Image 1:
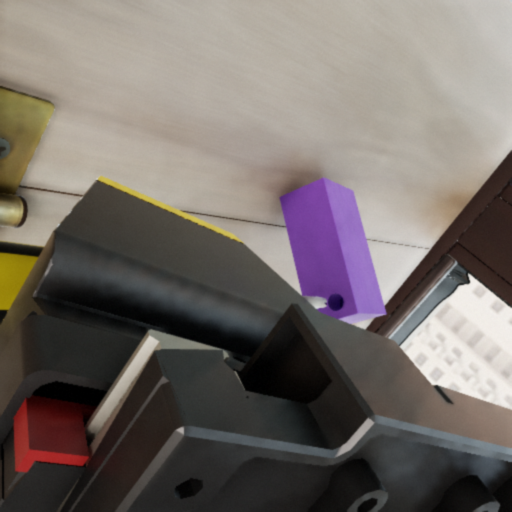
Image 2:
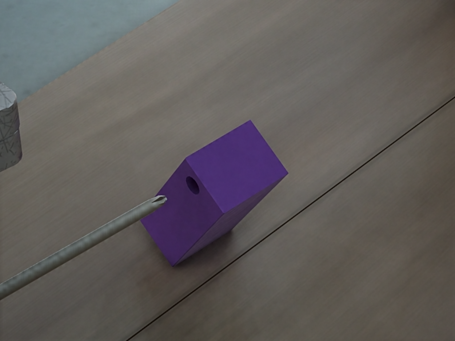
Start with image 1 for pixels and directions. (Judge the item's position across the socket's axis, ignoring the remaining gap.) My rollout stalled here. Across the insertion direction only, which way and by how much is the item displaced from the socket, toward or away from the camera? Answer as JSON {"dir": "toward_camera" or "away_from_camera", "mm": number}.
{"dir": "toward_camera", "mm": 1.5}
